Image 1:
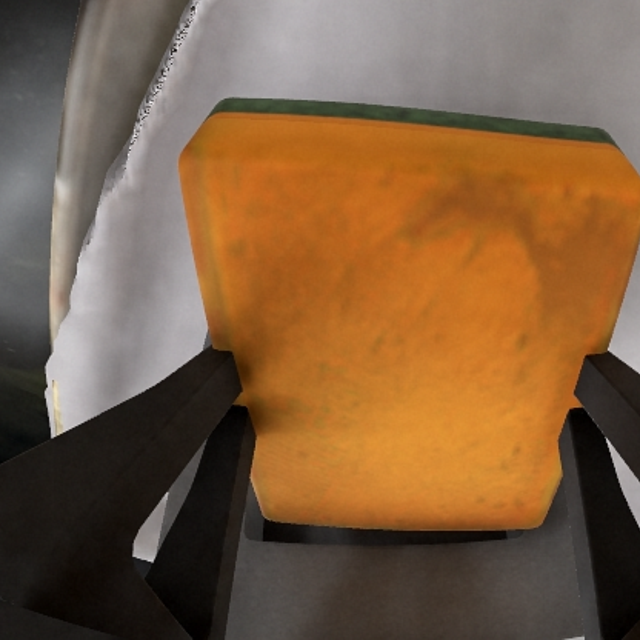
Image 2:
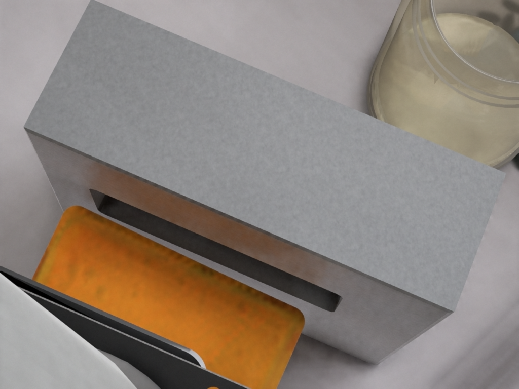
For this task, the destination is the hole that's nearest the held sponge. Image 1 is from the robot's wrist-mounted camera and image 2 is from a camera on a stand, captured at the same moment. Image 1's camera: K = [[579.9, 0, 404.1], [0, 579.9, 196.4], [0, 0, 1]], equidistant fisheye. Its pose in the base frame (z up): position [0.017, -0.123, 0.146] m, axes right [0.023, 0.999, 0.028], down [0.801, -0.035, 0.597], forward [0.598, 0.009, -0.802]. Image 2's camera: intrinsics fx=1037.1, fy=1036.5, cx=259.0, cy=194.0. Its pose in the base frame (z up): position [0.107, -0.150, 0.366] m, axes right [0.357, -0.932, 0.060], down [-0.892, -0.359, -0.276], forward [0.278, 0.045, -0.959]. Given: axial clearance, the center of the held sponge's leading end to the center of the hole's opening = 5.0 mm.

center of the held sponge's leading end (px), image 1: x=403, y=498
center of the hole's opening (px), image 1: x=383, y=503
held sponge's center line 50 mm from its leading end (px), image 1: x=411, y=376
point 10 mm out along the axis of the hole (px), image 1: x=382, y=488
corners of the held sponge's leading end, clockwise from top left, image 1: x=278, y=457, x=528, y=464, x=538, y=530, x=265, y=523
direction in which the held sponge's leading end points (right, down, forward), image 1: [-0.03, 0.86, 0.51]
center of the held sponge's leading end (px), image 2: x=190, y=259
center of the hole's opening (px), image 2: x=214, y=252
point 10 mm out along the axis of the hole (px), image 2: x=200, y=284
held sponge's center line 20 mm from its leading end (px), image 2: x=158, y=325
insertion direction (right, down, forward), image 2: [0.39, -0.88, 0.28]
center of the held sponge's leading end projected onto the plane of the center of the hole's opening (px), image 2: x=197, y=244
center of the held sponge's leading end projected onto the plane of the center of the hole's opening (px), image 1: x=402, y=505
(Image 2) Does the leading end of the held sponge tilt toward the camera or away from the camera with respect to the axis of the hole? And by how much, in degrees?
toward, 6°
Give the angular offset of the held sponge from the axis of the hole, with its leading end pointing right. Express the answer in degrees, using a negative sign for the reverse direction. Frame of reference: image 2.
1
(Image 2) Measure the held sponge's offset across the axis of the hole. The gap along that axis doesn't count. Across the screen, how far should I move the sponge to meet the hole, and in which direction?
5 mm to the right
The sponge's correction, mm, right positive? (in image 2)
5 mm
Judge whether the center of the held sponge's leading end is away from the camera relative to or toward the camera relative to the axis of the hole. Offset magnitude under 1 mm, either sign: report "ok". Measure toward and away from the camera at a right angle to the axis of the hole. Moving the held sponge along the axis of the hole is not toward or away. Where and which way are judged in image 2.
ok
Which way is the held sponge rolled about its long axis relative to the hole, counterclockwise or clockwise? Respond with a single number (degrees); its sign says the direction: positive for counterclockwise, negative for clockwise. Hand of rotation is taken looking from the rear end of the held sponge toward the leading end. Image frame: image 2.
-2
